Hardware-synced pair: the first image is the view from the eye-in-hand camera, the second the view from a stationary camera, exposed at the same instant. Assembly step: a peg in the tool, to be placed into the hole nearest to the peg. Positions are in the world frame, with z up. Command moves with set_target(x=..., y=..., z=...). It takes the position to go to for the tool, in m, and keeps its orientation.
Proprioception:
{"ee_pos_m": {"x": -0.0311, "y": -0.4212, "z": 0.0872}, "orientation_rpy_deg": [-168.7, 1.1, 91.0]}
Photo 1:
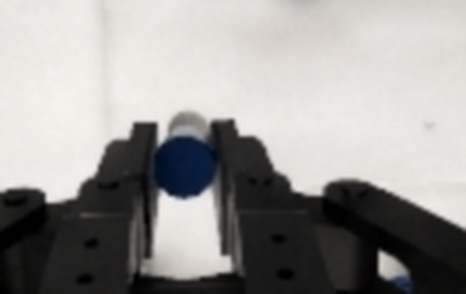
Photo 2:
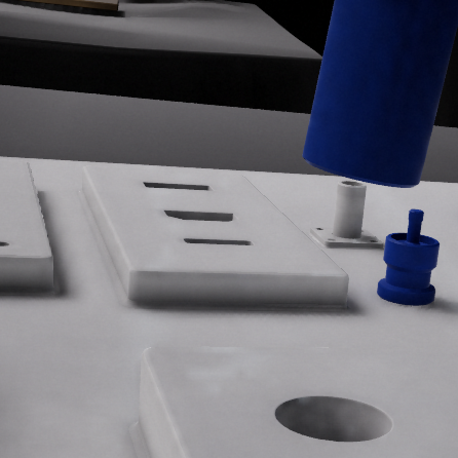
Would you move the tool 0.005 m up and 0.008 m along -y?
set_target(x=-0.0311, y=-0.4292, z=0.0922)
